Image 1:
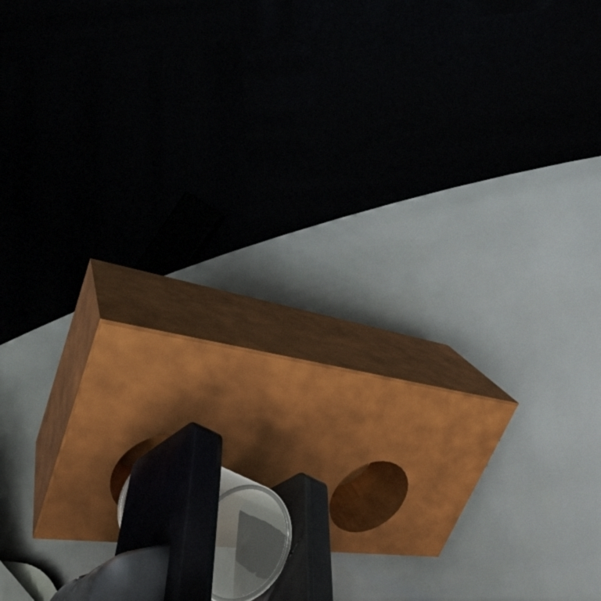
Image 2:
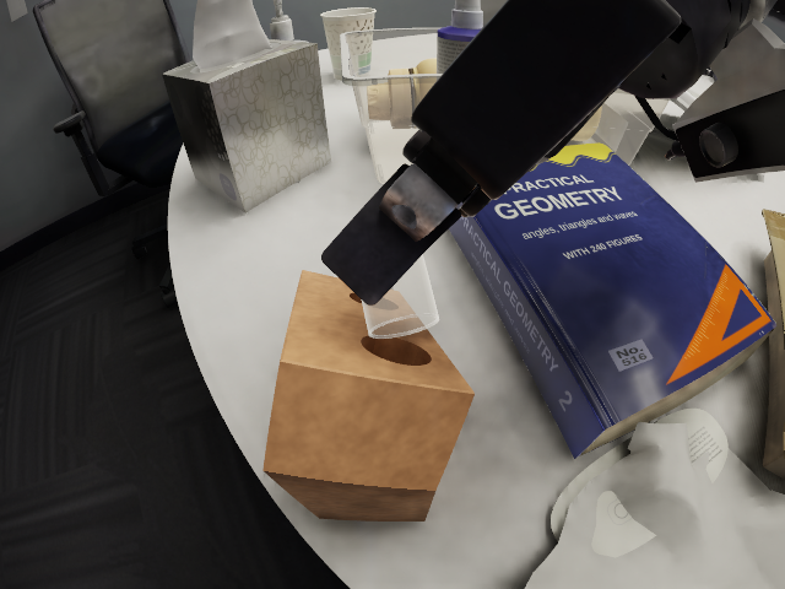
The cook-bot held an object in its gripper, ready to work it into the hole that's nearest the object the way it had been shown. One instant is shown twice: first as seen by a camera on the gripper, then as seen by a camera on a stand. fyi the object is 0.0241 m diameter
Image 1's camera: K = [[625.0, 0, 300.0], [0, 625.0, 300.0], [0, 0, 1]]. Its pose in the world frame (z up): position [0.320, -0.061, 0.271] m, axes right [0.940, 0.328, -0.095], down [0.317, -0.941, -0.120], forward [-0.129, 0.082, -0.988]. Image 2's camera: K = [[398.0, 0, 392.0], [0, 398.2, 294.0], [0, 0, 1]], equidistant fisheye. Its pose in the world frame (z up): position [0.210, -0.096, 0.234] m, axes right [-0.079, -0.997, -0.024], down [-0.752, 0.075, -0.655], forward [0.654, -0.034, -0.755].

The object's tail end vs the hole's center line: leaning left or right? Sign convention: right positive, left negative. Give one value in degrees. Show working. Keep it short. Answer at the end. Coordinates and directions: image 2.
Leading end at [404, 326]
10 mm back along its center line: [397, 297]
If it were straight, that would be at [412, 298]
The difference has a component of 14.3 px left
At about 3.05 px/mm, that's 14.3 / 3.05 = 4.7 mm
Its tail end leans asin(4.7 / 10) = 28° that way, so its leading end points right
Answer: -28
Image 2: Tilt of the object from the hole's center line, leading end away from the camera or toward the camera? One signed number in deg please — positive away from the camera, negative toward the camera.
-1
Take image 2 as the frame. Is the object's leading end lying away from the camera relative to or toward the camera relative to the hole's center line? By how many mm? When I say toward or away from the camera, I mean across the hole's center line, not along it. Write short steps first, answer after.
Image 2: leading end at [404, 326], hole at [396, 349]
Image 1: leading end at [168, 502], hole at [163, 478]
Let g be the gap along the axis, d the offset away from image 2's camera, and s the offset to the right in image 2
s ≈ 0.4 mm
In image 2 it looks 7.9 mm out along the axis: 0.94 g + 0.33 d = 7.9
In image 1 it looks -0.2 mm across the axis (right is positive): 0.72 d - 0.7 s = -0.2
Solving: g = 8.4 mm, d = 0.1 mm
Answer: Away, 0.1 mm
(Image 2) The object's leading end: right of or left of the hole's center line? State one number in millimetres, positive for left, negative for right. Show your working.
Leading end at [404, 326], hole at [396, 349]
Gap along the axis ≈ 8.4 mm
Pushed straight in, it lands at [397, 349]
Its miss has a component of 1.2 px right
Scale that way ≈ 2.95 px/mm
Offset = 1.2 / 2.95 = 0.4 mm
Answer: -0.4
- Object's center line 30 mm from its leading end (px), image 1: [234, 538]
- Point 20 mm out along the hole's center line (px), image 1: [177, 536]
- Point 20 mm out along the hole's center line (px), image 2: [412, 293]
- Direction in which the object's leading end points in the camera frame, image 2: [0.22, 0.96, 0.15]
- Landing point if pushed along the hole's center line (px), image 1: [163, 479]
